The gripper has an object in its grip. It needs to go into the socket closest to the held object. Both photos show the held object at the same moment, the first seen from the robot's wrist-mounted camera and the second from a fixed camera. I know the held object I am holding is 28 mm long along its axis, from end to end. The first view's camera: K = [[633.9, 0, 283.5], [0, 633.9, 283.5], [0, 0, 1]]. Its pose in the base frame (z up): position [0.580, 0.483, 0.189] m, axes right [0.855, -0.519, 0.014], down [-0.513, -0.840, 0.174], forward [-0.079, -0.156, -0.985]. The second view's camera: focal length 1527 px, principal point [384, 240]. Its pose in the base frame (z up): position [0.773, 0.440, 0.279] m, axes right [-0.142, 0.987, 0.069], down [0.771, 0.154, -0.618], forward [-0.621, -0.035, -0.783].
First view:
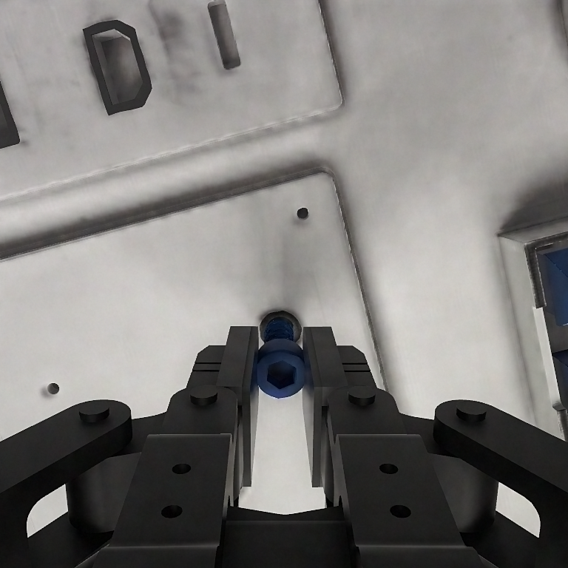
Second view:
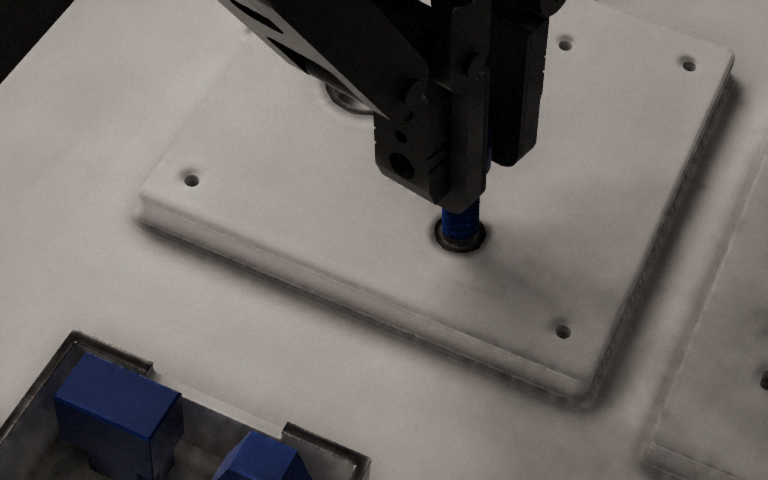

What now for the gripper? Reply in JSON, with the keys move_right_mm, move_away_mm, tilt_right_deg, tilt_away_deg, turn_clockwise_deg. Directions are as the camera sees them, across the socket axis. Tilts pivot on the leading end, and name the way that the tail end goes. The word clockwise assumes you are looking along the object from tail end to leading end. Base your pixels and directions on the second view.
{"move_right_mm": 0.0, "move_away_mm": -0.5, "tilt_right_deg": 6, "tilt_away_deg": -3, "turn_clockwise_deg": 0}
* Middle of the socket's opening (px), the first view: [280, 330]
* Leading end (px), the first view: [278, 332]
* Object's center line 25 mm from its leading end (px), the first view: [280, 369]
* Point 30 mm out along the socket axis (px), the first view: [281, 361]
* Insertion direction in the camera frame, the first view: [-0.01, -0.17, 0.98]
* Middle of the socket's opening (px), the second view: [459, 232]
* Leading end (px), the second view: [460, 227]
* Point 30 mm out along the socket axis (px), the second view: [475, 142]
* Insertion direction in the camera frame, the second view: [-0.07, 0.62, 0.78]
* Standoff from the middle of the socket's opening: 1 mm
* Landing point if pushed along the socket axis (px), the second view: [459, 230]
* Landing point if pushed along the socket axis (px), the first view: [278, 331]
